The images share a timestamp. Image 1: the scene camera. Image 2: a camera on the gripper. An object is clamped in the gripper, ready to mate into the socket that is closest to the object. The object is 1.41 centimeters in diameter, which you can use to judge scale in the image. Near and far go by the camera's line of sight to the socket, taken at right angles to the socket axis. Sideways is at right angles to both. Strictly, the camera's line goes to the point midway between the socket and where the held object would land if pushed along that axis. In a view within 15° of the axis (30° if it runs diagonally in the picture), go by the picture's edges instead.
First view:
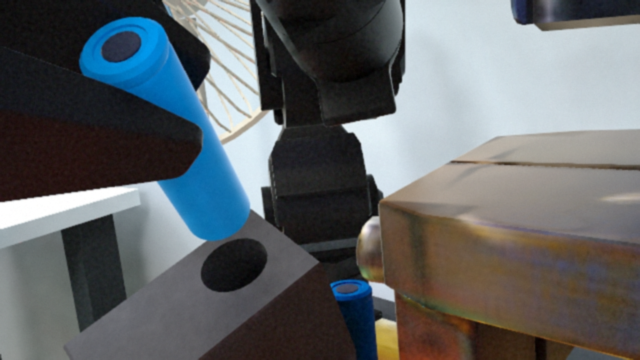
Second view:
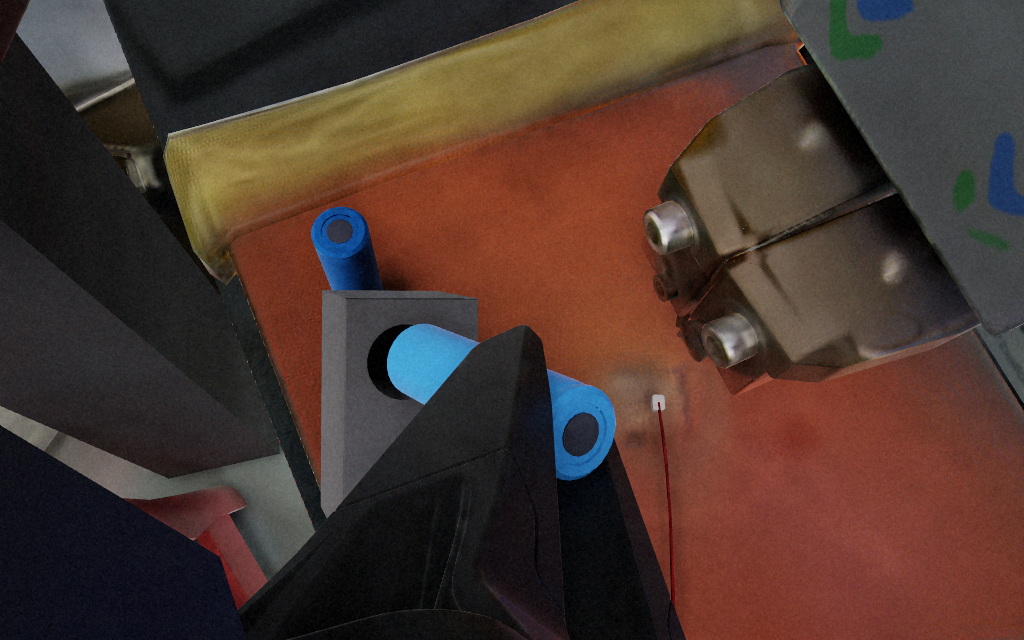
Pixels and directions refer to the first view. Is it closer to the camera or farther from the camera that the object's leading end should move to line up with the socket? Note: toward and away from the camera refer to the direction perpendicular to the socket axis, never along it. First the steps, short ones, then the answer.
The first view: leading end at (219, 213), socket at (233, 264)
The second view: leading end at (418, 358), socket at (405, 362)
Let g be the gap along the axis, d the offset away from the first view's camera, and s the offset to the right in the first view
s ≈ 2.2 mm
In the first view it looks 11.0 mm out along the axis: 0.74 g + 0.68 d - 0.01 s = 11.0
In the second view it looks 1.9 mm out along the axis: 0.27 g - 0.93 d - 0.25 s = 1.9
Solving: g = 13.7 mm, d = 1.3 mm
=> closer

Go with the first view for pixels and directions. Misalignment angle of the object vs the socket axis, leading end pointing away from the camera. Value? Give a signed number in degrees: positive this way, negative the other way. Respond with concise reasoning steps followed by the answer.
If it were straight, the object would be seen about 52° from end-on
It's seen about 37° from end-on
Its tail end leans 52 - 37 = 15° closer to the camera, so its leading end points farther from the camera
=> 15
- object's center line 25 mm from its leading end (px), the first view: (177, 143)
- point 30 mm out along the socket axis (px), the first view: (182, 164)
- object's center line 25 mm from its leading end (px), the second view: (488, 391)
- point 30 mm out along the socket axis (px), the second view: (445, 384)
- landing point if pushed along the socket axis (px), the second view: (401, 350)
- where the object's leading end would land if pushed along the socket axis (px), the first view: (240, 256)

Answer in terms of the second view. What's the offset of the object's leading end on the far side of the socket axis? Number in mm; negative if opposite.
-1.8

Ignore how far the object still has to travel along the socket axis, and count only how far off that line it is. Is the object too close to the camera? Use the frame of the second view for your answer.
Yes.
